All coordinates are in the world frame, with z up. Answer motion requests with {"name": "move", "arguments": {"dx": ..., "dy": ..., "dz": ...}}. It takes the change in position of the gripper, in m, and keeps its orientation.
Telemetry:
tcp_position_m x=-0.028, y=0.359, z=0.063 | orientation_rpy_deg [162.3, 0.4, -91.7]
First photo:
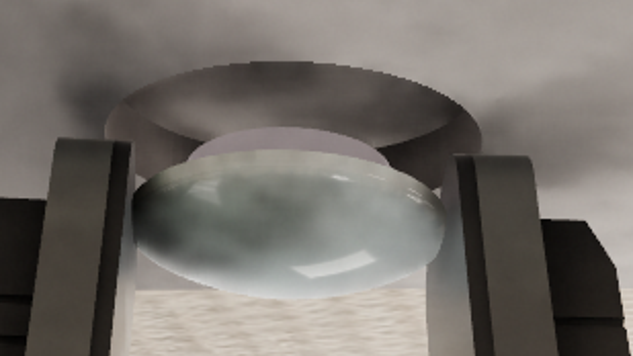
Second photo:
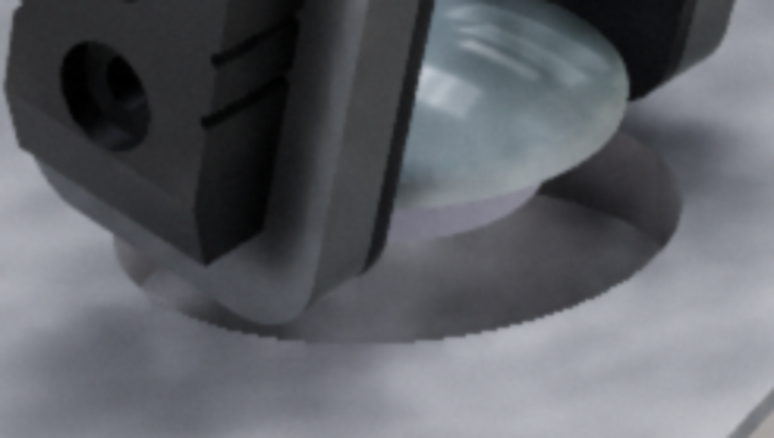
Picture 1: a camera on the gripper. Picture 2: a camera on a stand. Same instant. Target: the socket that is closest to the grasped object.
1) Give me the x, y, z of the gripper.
x=-0.028, y=0.359, z=0.063
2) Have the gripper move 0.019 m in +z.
{"name": "move", "arguments": {"dx": 0.000, "dy": 0.000, "dz": 0.019}}
